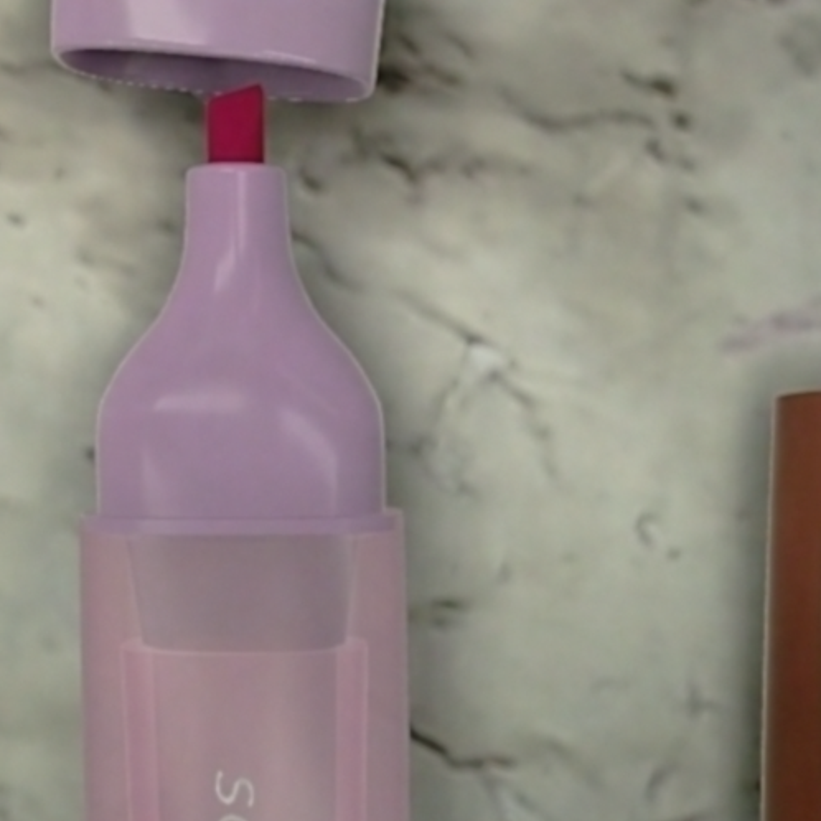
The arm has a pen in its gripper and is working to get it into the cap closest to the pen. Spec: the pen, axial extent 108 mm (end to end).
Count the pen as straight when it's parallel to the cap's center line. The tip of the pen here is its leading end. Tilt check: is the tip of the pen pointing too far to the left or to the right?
left

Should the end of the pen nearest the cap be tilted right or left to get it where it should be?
right

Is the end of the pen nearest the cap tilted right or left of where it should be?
left

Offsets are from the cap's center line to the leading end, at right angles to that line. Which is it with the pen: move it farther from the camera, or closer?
Move it farther from the camera, 4.0 mm.

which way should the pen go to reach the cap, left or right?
left

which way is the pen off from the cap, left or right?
right

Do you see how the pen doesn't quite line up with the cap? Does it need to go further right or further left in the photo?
It needs to go further left.
